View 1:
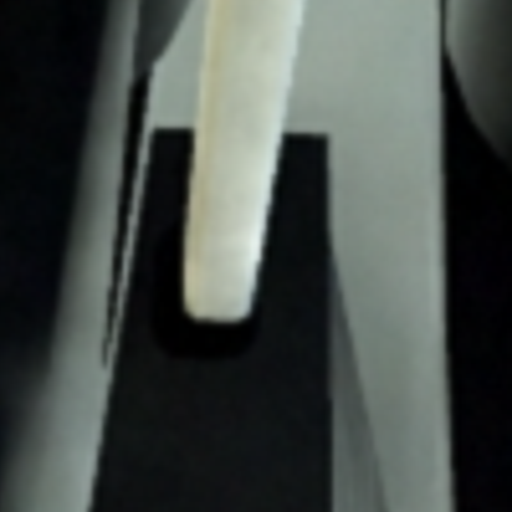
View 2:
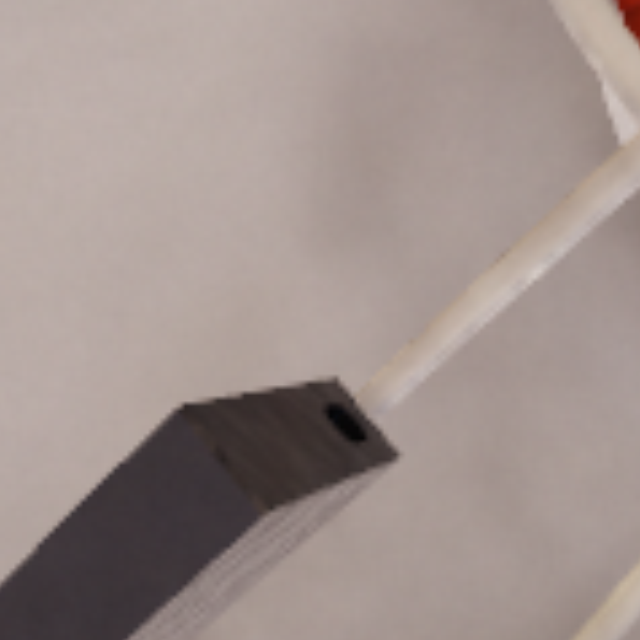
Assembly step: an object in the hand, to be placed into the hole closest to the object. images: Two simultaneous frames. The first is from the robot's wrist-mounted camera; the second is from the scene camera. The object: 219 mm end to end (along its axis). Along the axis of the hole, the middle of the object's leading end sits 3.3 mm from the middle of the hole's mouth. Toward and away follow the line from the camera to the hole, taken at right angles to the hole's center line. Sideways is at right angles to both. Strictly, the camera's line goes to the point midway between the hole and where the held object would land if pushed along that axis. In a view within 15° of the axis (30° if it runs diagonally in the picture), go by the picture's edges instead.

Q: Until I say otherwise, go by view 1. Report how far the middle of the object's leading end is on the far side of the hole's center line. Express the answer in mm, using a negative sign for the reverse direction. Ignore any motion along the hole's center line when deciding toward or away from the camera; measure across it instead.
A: -0.4
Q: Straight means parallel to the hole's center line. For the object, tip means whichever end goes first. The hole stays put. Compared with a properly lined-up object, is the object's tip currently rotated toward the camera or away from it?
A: The tip is rotated 4° away from the camera.
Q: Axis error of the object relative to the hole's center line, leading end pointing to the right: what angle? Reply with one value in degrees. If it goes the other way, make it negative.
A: 1
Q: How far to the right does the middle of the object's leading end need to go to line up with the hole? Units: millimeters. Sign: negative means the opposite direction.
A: -0.4
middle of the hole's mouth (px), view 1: [207, 290]
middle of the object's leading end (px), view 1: [218, 267]
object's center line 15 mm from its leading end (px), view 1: [235, 130]
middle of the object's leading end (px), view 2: [367, 407]
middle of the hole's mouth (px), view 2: [345, 423]
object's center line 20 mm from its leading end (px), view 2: [499, 284]
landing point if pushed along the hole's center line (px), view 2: [346, 426]
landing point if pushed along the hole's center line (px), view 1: [214, 299]
